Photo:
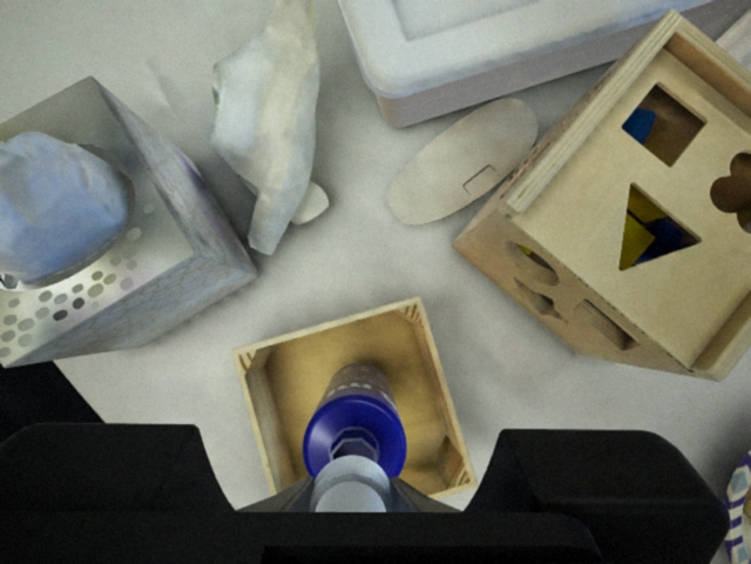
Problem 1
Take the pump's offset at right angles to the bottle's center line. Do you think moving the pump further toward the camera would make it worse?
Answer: Yes
